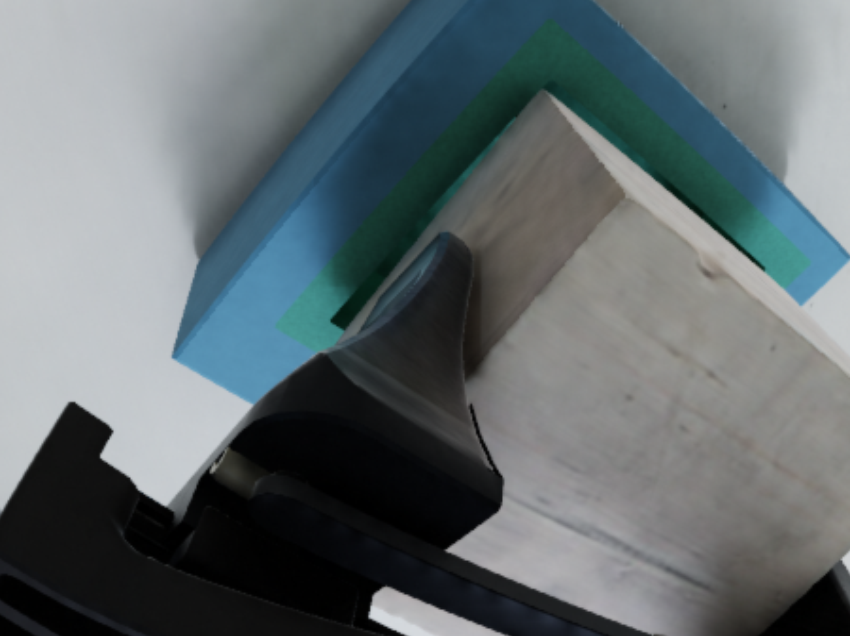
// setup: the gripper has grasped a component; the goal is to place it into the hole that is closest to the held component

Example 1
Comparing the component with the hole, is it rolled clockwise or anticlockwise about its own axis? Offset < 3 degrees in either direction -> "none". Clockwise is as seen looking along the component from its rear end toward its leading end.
none
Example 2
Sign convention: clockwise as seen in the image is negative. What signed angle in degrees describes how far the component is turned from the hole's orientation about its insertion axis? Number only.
2
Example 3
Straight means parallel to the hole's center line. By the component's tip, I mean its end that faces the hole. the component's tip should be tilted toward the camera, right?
yes
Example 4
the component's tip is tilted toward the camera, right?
no
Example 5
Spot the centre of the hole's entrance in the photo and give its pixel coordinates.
(557, 295)
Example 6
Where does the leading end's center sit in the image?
(563, 315)
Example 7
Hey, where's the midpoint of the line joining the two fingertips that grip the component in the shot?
(606, 395)
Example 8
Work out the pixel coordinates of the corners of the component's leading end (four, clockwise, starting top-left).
(540, 86), (779, 284), (580, 497), (332, 344)
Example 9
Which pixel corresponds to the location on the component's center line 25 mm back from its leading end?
(582, 364)
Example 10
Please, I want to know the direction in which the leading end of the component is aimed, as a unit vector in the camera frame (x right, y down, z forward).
[-0.16, -0.32, 0.93]
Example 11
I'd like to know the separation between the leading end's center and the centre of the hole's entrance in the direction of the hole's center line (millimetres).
10.0
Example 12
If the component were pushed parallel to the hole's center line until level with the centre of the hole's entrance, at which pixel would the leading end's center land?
(554, 292)
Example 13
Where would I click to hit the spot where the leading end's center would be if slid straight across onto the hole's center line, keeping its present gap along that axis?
(565, 318)
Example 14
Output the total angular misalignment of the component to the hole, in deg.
10
